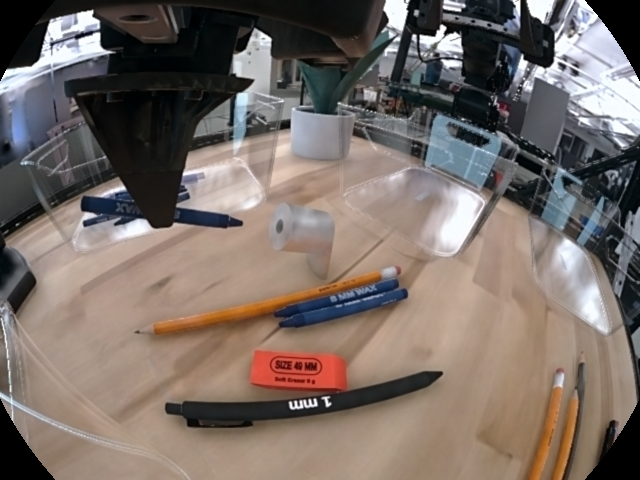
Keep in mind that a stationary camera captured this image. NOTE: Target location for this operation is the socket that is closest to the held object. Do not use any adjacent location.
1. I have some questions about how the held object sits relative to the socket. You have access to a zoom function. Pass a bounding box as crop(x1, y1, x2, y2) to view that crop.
crop(180, 180, 320, 320)
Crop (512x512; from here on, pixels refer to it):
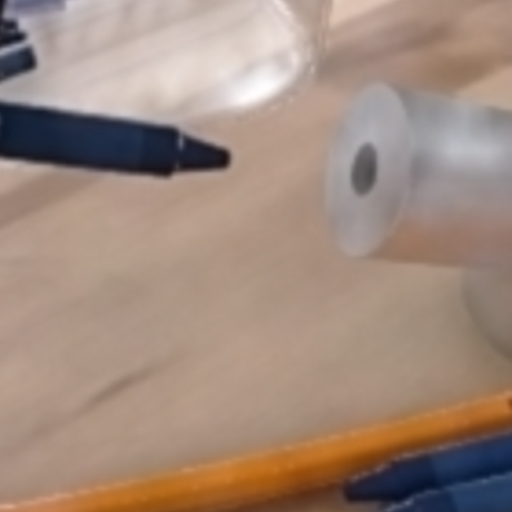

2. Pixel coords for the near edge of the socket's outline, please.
x=377, y=171

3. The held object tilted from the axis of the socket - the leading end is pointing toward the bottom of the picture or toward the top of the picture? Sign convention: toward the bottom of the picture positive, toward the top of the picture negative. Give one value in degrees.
-1

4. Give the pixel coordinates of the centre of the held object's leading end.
x=229, y=159

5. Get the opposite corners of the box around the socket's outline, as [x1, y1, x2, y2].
[351, 142, 377, 197]

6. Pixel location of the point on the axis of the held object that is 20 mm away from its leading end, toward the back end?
x=102, y=143

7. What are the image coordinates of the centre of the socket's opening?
x=364, y=169

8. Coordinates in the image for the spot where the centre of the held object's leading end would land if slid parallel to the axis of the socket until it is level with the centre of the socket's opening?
x=359, y=178

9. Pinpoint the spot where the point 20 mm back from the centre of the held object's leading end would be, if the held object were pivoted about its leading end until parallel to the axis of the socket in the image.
x=102, y=141
